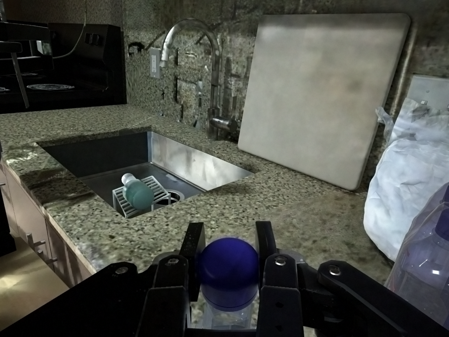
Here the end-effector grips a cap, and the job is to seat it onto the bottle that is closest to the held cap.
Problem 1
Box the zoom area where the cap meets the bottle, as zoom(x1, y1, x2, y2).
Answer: zoom(170, 207, 300, 337)
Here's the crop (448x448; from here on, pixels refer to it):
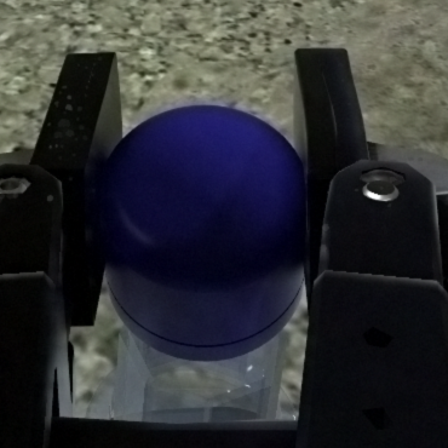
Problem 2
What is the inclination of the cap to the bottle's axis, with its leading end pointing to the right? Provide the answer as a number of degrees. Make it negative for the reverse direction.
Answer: +4
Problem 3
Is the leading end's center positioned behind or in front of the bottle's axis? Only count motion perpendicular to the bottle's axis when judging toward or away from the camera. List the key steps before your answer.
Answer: Leading end at (205, 265), bottle at (204, 334)
Gap along the axis ≈ 5.6 mm
Pushed straight on, it lands at (202, 294)
Its miss has a component of 39.2 px away from the viewer
Scale that way ≈ 5.37 px/mm
Offset = 39.2 / 5.37 = 7.3 mm
Answer: behind
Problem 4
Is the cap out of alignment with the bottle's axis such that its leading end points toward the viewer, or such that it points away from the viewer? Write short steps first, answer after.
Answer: If it were straight, the cap would be seen about 47° from end-on
It's seen about 33° from end-on
Its tail end leans 47 - 33 = 14° toward the viewer, so its leading end points away from the viewer
Answer: away
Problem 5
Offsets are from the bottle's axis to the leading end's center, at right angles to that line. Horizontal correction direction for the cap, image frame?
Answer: right
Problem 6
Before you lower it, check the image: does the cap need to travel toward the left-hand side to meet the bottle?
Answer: No
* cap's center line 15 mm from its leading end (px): (203, 202)
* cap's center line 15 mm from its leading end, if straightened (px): (214, 182)
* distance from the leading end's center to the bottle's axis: 7.3 mm
